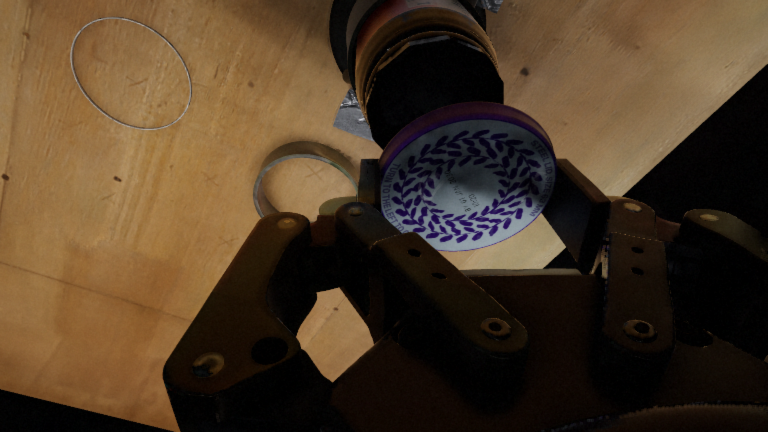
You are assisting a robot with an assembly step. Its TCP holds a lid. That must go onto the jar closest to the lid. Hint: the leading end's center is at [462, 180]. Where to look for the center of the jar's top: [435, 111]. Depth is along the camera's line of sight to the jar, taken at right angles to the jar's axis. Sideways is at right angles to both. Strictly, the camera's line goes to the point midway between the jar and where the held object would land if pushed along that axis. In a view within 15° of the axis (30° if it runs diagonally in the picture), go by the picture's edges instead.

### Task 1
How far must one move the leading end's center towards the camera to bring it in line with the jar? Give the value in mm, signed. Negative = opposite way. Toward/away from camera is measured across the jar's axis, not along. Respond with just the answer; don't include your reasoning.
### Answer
11.9
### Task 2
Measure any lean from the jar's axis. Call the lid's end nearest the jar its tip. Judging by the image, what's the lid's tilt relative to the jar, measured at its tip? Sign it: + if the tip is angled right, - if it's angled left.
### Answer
3°
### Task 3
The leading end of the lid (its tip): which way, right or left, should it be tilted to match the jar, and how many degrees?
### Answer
Left, 3°
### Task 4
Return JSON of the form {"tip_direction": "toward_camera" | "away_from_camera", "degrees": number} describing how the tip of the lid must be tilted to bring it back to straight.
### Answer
{"tip_direction": "away_from_camera", "degrees": 8}
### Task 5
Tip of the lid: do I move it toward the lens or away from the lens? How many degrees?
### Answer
Away from the lens, 8°
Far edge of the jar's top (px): [454, 167]
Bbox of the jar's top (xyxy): [367, 40, 504, 171]
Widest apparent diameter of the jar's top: 141 px
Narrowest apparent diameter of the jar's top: 127 px
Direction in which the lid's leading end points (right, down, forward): [-0.04, -0.70, 0.71]
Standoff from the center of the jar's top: 39.6 mm
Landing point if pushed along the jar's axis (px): [446, 133]
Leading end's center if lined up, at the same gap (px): [450, 155]
